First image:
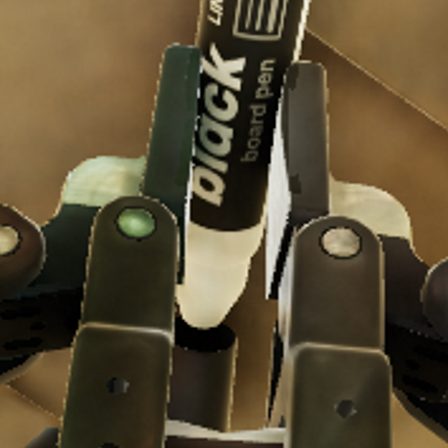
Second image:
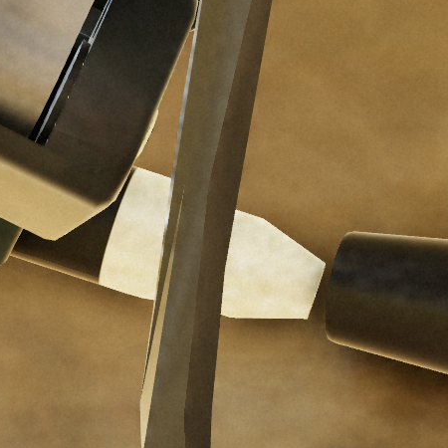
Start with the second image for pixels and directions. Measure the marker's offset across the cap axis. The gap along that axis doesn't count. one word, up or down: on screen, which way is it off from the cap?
down
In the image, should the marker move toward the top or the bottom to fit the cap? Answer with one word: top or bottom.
top
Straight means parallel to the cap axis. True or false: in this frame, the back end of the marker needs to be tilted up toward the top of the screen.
False
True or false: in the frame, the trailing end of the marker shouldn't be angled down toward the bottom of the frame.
False
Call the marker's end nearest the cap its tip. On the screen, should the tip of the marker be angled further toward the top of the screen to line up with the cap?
Yes
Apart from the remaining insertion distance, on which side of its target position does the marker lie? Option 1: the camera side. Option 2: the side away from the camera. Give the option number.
2
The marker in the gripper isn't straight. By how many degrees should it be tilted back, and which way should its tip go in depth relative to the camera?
11°, tip toward the camera
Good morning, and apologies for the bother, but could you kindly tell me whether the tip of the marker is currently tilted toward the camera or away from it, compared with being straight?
Away
